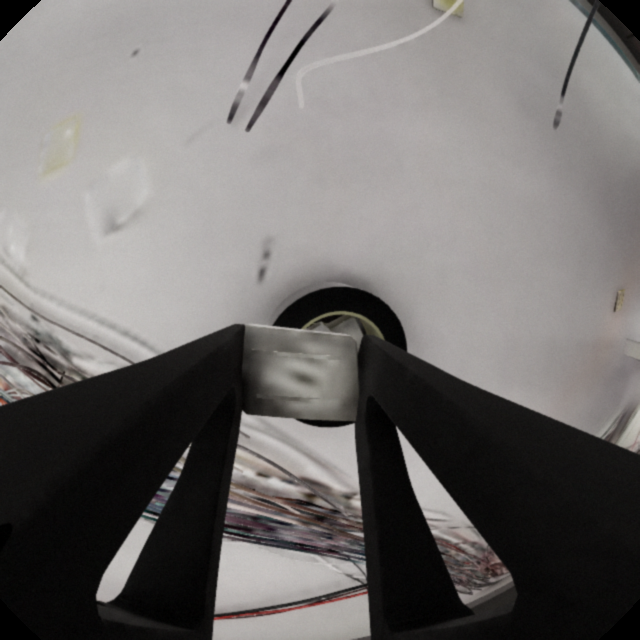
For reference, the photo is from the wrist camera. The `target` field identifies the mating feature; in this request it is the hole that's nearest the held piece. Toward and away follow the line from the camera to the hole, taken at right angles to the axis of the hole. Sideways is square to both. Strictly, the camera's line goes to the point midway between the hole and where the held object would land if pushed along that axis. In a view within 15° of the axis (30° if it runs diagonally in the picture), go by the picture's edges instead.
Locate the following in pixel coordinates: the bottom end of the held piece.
[301, 369]
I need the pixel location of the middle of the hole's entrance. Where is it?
[339, 363]
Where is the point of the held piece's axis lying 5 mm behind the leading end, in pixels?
[301, 373]
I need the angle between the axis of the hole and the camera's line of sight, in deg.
25 degrees
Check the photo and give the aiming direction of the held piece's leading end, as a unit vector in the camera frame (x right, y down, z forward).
[-0.09, -0.02, 1.00]
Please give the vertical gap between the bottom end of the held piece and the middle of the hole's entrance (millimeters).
32 mm
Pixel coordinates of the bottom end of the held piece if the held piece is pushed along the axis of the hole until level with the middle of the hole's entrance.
[290, 336]
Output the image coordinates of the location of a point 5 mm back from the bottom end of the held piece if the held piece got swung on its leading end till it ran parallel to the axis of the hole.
[303, 376]
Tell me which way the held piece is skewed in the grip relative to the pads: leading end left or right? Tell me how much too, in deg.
0 degrees
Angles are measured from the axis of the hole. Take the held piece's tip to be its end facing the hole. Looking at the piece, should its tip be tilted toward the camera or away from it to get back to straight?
toward
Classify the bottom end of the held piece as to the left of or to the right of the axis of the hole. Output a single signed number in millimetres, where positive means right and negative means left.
-11
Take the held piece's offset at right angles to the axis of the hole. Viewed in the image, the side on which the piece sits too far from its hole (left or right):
Left
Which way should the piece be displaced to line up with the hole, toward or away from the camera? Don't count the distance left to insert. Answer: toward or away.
away
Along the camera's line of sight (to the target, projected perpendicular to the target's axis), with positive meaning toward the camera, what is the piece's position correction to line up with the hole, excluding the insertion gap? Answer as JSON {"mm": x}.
{"mm": -18}
